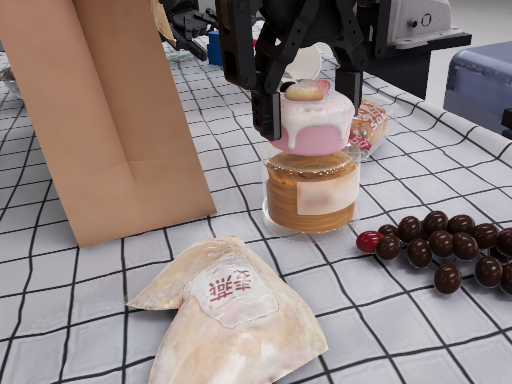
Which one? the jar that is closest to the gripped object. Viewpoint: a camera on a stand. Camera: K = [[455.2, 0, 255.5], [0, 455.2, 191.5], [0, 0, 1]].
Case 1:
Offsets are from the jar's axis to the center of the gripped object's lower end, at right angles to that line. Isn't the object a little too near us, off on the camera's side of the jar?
No

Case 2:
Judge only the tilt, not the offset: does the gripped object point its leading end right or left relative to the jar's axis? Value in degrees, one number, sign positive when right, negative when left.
-5

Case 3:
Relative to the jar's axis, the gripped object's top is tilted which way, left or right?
right

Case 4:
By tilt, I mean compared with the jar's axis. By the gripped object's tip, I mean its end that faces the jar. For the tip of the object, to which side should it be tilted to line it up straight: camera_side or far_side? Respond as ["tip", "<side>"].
["tip", "far_side"]
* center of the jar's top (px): x=310, y=150
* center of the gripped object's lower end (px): x=307, y=140
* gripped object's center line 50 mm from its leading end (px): x=312, y=80
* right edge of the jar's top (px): x=360, y=148
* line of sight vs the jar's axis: 64 degrees
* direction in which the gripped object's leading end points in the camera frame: [-0.02, 0.88, 0.48]
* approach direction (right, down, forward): [0.07, 0.86, 0.51]
